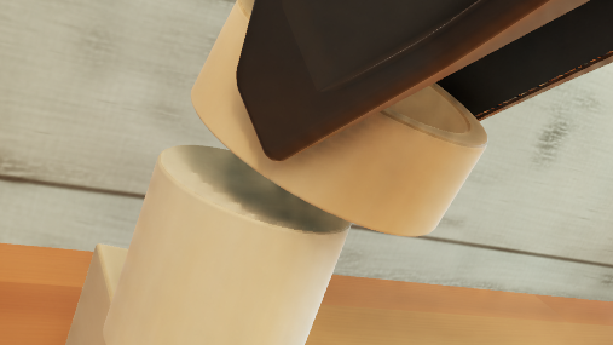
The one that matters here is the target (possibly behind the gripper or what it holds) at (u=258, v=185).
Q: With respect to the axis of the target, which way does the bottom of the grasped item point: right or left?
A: left
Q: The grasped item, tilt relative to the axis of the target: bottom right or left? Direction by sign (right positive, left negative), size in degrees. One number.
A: -8.7
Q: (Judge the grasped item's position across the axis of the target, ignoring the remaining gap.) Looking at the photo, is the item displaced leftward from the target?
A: No
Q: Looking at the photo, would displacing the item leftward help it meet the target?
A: Yes
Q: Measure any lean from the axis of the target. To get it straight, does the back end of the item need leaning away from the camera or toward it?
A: Away from the camera
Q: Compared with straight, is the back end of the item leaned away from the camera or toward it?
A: Toward the camera
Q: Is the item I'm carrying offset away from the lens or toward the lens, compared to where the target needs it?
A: It's offset away from the lens.
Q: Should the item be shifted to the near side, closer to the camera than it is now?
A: Yes
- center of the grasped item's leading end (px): [317, 156]
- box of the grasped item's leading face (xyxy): [189, 82, 436, 237]
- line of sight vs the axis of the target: 72.7 degrees
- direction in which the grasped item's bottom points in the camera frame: [-0.50, 0.81, 0.32]
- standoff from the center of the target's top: 6 mm
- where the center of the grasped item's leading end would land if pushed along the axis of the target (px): [303, 193]
